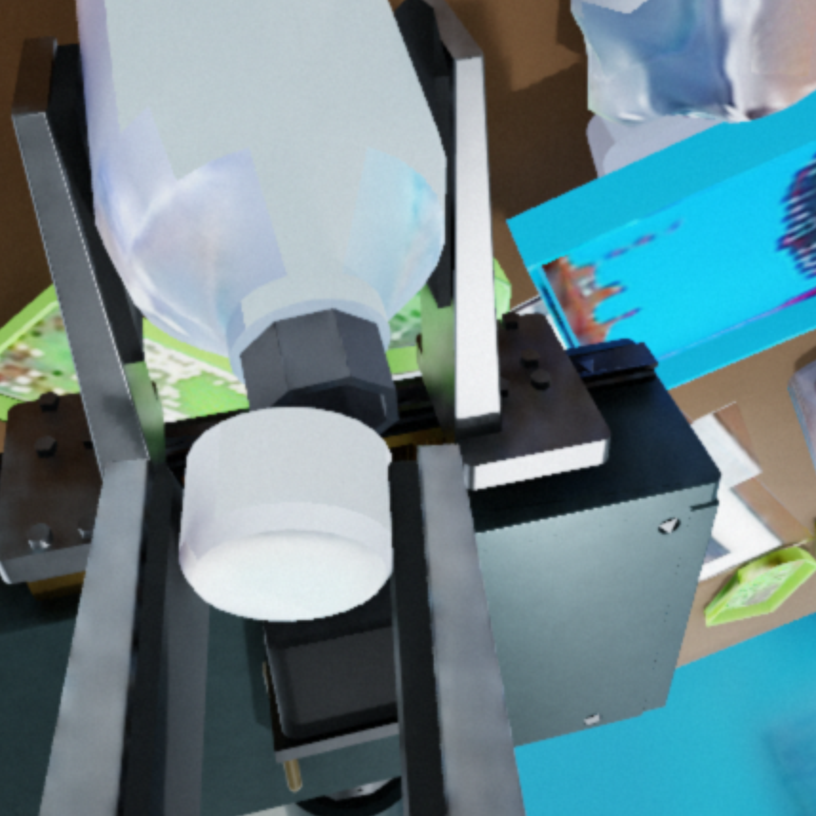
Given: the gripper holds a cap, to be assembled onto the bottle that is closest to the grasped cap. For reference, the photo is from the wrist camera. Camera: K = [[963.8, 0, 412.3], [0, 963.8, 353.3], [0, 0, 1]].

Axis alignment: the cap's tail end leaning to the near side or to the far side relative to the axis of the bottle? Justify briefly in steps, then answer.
Leading end at (290, 468)
10 mm back along its center line: (290, 551)
If it were straight, that would be at (307, 553)
The difference has a component of 4.0 px to the near side
At about 4.04 px/mm, that's 4.0 / 4.04 = 1.0 mm
Its tail end leans asin(1.0 / 10) = 6° that way, so its leading end points to the far side
Final answer: near side
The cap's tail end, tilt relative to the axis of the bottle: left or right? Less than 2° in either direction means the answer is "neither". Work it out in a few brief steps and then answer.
Leading end at (290, 468)
10 mm back along its center line: (290, 551)
If it were straight, that would be at (307, 553)
The difference has a component of 16.0 px left
At about 9.98 px/mm, that's 16.0 / 9.98 = 1.6 mm
Its tail end leans asin(1.6 / 10) = 9° that way, so its leading end points right
Final answer: left
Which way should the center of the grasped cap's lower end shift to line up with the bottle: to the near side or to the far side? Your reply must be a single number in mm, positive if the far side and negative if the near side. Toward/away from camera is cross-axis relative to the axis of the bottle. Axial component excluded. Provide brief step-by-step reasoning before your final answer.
Leading end at (290, 468), bottle at (327, 421)
Gap along the axis ≈ 5.1 mm
Pushed straight on, it lands at (282, 428)
Its miss has a component of 2.4 px to the near side
Scale that way ≈ 4.63 px/mm
Offset = 2.4 / 4.63 = 0.5 mm
Final answer: 0.5
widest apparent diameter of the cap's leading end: 205 px
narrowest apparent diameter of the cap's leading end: 113 px
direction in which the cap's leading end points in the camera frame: [-0.08, -0.76, 0.64]
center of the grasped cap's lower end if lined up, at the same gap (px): (336, 460)
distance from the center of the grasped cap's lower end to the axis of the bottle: 5.0 mm
